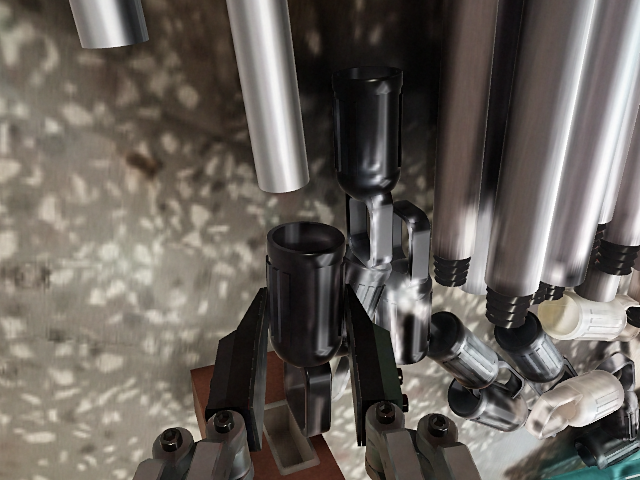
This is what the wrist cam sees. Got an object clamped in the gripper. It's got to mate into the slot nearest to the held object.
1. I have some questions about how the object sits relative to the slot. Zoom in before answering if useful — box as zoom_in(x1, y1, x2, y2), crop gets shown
zoom_in(160, 120, 520, 480)
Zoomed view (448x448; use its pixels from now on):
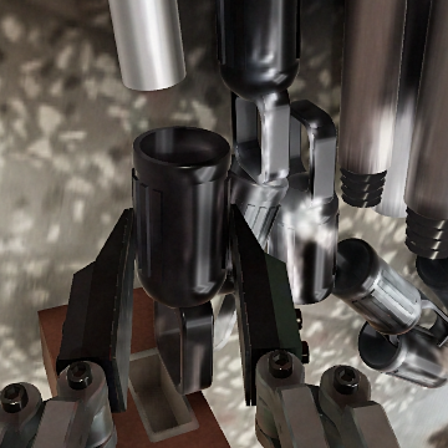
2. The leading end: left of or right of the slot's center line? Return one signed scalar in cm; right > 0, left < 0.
+0.83
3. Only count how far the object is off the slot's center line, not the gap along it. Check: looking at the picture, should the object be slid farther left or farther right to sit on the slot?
Farther left
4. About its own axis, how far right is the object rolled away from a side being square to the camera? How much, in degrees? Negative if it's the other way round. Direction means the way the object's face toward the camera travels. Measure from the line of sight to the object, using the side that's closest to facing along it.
+23
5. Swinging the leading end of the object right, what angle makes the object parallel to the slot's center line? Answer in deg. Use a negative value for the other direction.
+1
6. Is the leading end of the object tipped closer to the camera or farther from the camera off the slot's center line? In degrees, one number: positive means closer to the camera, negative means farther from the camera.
+1
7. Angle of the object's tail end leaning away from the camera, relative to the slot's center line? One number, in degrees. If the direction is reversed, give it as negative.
+1
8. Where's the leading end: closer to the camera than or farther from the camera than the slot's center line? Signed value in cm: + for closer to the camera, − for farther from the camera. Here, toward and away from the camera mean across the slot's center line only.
-0.33
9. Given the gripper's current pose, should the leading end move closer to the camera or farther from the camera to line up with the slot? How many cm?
0.33 cm closer
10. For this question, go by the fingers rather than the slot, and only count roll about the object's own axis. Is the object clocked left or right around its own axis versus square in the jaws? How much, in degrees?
21° right
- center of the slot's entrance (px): (156, 390)
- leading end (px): (181, 371)
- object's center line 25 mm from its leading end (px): (183, 311)
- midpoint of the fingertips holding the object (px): (181, 212)
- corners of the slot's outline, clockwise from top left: (123, 362), (160, 352), (193, 421), (151, 434)
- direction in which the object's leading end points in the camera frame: [-0.04, 0.91, 0.42]
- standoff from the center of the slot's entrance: 0.48 cm
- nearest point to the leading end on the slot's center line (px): (156, 379)
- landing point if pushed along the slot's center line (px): (181, 382)
